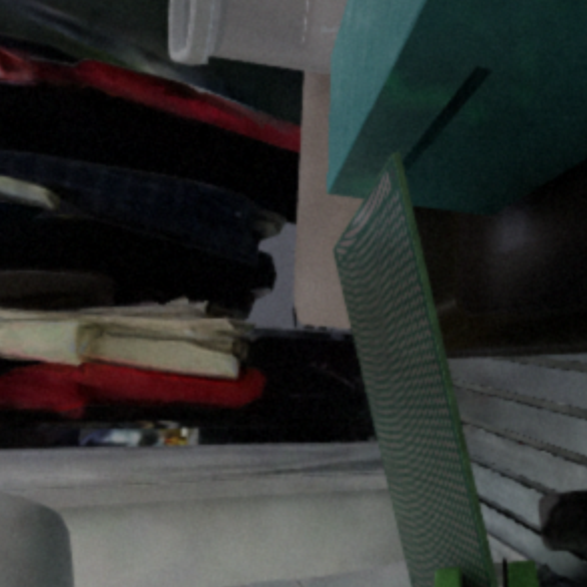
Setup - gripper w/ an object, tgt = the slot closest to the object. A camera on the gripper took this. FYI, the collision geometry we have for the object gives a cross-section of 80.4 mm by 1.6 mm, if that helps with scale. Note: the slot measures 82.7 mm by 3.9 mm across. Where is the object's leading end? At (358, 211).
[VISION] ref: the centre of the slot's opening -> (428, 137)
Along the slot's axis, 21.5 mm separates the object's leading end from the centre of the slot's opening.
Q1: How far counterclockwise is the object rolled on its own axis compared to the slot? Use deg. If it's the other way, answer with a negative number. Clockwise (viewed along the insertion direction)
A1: -1
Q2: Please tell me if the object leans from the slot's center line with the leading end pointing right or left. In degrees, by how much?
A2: 15° left
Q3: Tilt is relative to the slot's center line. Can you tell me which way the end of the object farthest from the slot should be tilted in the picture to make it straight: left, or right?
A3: Left
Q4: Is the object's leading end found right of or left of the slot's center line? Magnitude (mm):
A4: 18.3 mm left
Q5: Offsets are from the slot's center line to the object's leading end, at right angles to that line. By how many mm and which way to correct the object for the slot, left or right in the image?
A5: 18.3 mm right
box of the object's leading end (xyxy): [332, 151, 399, 249]
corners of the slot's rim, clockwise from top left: (476, 66), (493, 70), (398, 181), (387, 180)
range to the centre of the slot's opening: 18.3 cm
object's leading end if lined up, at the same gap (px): (425, 216)
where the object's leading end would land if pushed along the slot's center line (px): (361, 131)
